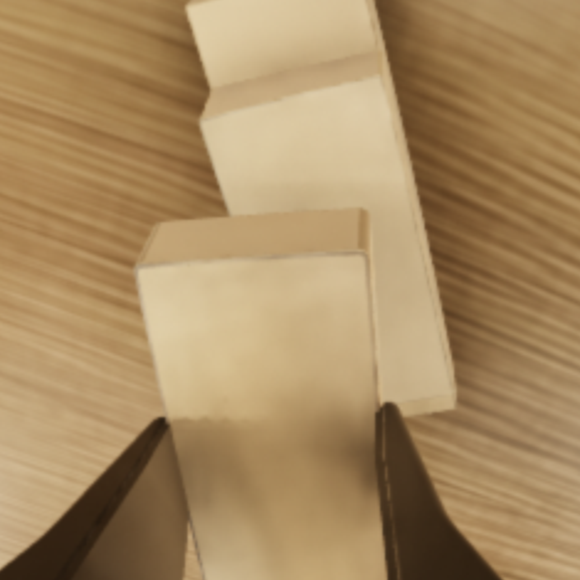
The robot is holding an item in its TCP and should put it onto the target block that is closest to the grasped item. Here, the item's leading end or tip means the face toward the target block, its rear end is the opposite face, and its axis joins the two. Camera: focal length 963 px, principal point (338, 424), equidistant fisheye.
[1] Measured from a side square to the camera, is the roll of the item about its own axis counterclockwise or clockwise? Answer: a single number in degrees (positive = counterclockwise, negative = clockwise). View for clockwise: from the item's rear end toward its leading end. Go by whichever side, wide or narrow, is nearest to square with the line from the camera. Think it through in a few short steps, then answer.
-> Across its leading end, its midline runs from (188, 406) to (382, 396)
Square to the camera, that would run from (186, 386) to (381, 416)
So it's rolled about 14° counterclockwise
So: 14
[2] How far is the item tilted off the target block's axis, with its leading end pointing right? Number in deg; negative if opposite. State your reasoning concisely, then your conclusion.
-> Leading end at (284, 401)
10 mm back along its center line: (278, 439)
If it were straight, that would be at (278, 444)
The difference has a component of 0.6 px left
At about 7.01 px/mm, that's 0.6 / 7.01 = 0.1 mm
Its rear end leans asin(0.1 / 10) = 1° that way, so its leading end points right
So: 1
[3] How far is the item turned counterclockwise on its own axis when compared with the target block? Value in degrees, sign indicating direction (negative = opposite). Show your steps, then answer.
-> Across its leading end, its midline runs from (188, 406) to (382, 396)
Matched to the target block, that would run from (191, 418) to (380, 383)
So it's rolled about 9° clockwise
So: -9
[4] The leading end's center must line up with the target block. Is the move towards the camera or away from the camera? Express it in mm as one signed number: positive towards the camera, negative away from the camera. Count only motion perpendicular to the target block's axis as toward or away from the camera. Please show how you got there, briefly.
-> Leading end at (284, 401), target block at (335, 265)
Gap along the axis ≈ 25.1 mm
Pushed straight on, it lands at (296, 312)
Its miss has a component of 50.8 px away from the camera
Scale that way ≈ 5.06 px/mm
Offset = 50.8 / 5.06 = 10.0 mm
So: 10.0
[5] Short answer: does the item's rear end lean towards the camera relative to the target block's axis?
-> Yes
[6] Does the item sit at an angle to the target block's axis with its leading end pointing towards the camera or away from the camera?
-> Away
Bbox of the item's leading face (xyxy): [153, 205, 392, 554]
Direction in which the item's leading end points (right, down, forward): [0.04, -0.56, 0.83]
